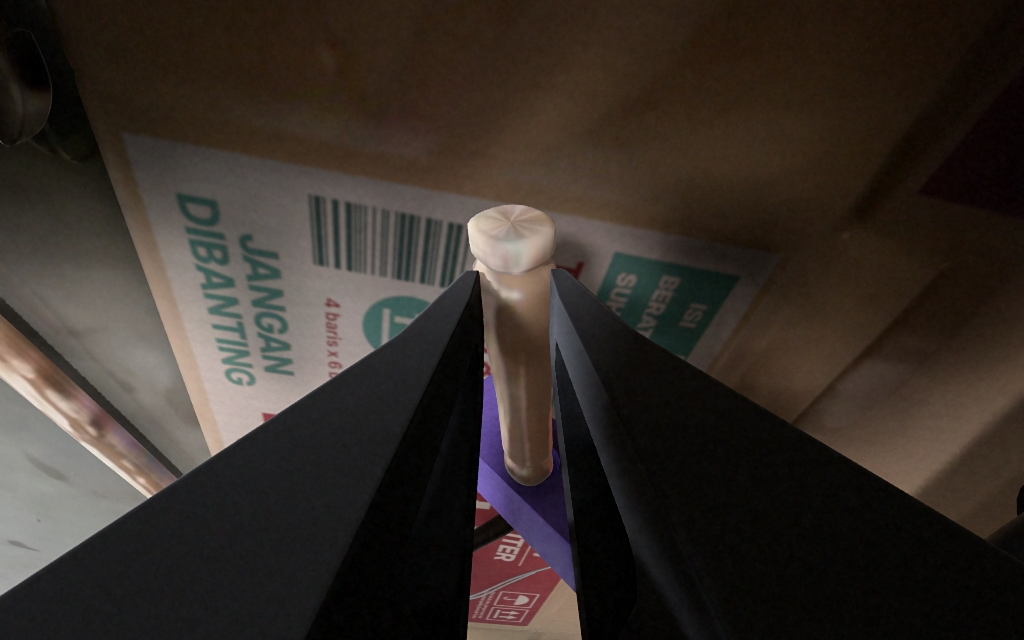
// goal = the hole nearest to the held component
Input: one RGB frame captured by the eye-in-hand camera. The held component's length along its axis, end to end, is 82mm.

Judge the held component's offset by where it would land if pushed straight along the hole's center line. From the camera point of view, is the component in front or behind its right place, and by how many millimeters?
In front, 2.6 mm
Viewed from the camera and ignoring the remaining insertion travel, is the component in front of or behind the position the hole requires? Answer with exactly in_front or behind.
in_front
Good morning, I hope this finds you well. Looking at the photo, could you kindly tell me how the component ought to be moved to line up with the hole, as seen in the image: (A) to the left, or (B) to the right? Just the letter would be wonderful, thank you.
B
